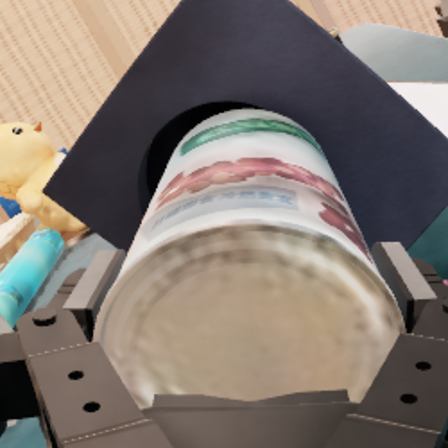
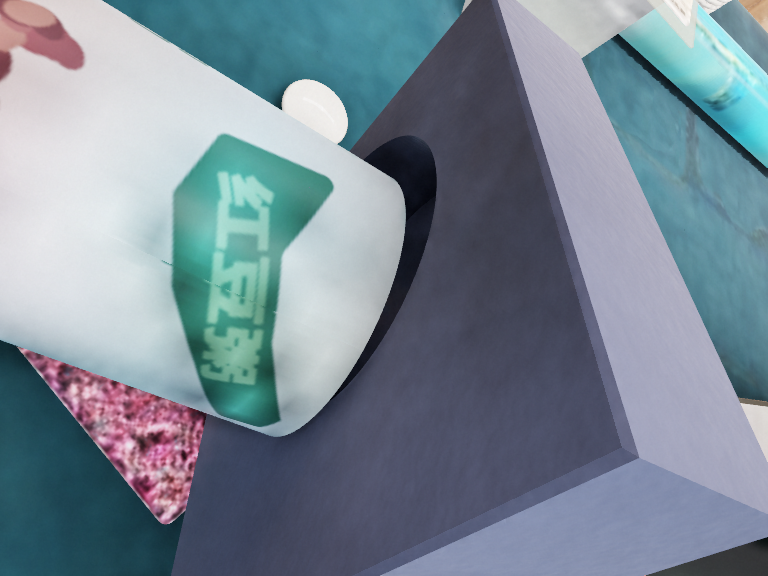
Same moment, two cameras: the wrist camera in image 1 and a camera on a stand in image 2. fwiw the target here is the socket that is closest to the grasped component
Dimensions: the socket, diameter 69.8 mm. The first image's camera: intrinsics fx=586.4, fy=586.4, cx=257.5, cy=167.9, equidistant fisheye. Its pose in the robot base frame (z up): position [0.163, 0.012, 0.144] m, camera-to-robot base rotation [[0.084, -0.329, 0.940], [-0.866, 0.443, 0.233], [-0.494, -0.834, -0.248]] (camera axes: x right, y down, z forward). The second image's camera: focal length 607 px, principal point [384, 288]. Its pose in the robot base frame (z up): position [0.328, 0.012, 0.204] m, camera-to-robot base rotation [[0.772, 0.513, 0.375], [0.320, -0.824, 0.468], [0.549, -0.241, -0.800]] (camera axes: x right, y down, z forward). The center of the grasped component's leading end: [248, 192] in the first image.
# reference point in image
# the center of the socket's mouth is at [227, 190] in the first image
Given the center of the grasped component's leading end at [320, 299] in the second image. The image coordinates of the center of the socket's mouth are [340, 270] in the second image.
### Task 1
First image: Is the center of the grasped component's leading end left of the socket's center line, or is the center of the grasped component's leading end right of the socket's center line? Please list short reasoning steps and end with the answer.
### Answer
Leading end at [248, 192], socket at [227, 190]
Gap along the axis ≈ 0.9 mm
Pushed straight in, it lands at [248, 191]
Its miss has a component of 21.3 px right
Scale that way ≈ 2.59 px/mm
Offset = 21.3 / 2.59 = 8.2 mm
Answer: right

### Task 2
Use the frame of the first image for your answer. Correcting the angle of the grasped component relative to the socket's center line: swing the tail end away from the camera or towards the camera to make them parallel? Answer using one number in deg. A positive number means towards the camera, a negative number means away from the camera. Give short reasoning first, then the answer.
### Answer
If it were straight, the grasped component would be seen about 18° from end-on
It's seen about 19° from end-on
Its tail end leans 19 - 18 = 1° away from the camera, so its leading end points towards the camera
Answer: +1

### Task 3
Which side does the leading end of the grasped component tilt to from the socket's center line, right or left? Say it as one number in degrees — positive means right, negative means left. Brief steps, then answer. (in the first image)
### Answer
Leading end at [248, 192]
50 mm back along its center line: [249, 244]
If it were straight, that would be at [251, 242]
The difference has a component of 1.6 px left
At about 3.29 px/mm, that's 1.6 / 3.29 = 0.5 mm
Its tail end leans asin(0.5 / 50) = 1° that way, so its leading end points right
Answer: +1
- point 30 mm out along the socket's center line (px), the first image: [225, 217]
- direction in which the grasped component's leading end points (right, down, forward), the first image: [-0.02, -0.28, 0.96]
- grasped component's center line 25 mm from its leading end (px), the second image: [221, 253]
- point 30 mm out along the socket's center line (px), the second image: [220, 211]
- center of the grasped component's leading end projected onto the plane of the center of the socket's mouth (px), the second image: [324, 301]
